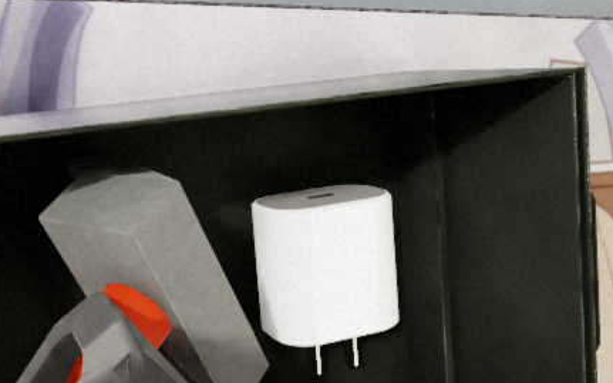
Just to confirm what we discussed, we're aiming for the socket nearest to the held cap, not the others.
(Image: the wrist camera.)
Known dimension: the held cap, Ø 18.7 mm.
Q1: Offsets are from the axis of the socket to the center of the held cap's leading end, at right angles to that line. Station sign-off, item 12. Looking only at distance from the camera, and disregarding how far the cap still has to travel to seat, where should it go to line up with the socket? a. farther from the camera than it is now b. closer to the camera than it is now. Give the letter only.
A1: a
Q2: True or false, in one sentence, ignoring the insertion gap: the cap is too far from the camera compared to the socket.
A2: False, it is not too far from the camera.
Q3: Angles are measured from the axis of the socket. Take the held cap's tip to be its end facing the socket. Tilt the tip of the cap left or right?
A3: Right
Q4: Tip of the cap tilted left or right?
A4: Left
